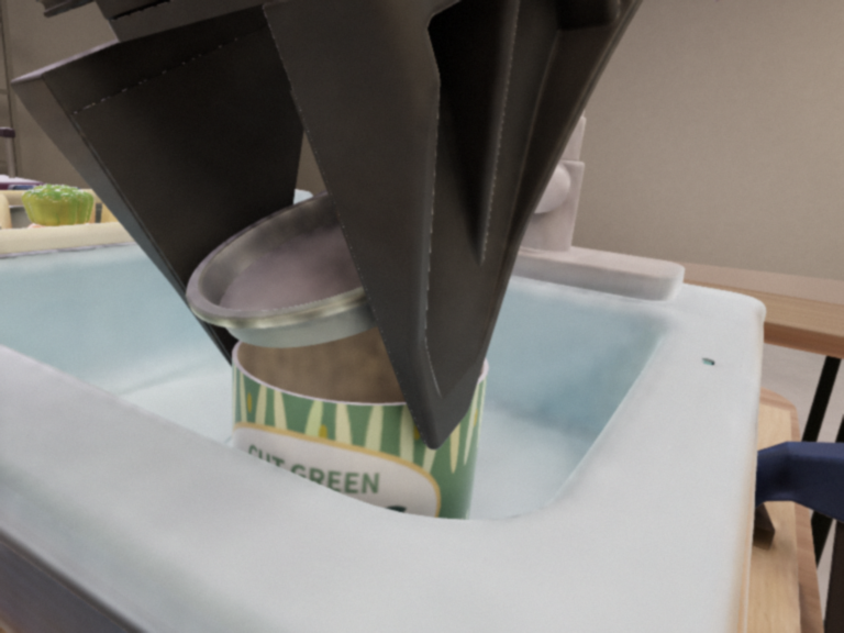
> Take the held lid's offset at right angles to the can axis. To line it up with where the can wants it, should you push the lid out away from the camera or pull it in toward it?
Push out

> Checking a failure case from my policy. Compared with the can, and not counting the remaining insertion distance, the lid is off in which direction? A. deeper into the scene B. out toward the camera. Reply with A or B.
B

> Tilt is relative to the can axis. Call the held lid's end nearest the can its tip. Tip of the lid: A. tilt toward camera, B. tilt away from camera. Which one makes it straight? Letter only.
A

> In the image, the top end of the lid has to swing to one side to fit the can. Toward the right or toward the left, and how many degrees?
Toward the right, 21°

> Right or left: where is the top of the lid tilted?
left

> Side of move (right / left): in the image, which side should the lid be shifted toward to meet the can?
Right
